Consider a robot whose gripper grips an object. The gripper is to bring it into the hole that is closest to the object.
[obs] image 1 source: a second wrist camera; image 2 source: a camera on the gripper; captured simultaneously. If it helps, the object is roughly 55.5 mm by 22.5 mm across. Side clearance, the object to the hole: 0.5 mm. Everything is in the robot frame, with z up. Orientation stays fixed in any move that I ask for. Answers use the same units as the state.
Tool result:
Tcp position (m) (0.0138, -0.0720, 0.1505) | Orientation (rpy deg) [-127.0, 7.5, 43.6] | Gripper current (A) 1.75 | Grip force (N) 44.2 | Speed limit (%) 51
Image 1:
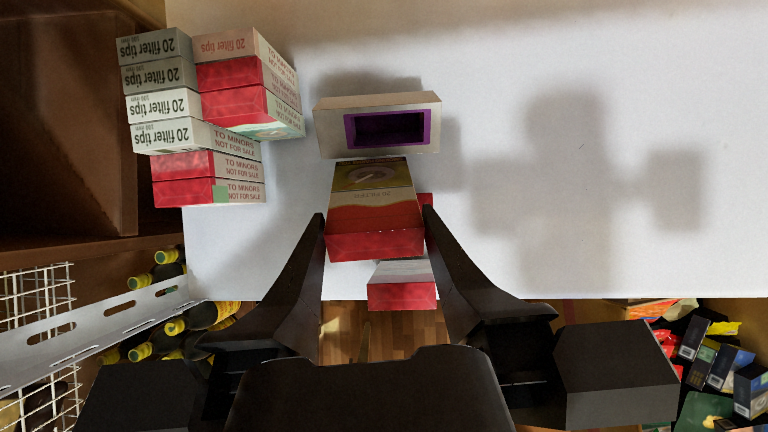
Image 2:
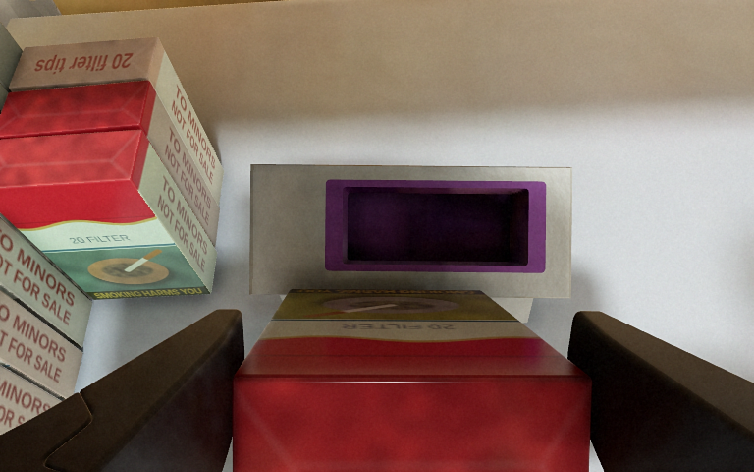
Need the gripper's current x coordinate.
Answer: 0.0138 m
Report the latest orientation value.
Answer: [-127.0, 7.5, 43.6]
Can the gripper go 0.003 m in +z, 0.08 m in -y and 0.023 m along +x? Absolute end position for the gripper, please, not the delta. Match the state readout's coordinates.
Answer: (0.0368, -0.1520, 0.1535)
